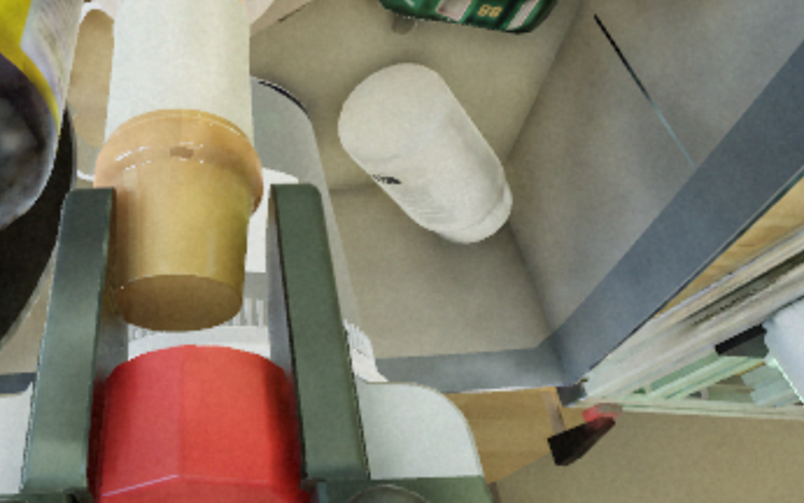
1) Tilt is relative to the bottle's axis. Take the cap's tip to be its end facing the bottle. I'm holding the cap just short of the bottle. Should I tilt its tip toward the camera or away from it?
Toward the camera.
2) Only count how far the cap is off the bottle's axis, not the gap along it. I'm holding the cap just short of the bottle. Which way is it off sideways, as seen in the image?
Right.
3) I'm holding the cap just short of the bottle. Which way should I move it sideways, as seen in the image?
Left.
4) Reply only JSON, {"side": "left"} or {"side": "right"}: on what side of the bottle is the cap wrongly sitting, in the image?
{"side": "right"}
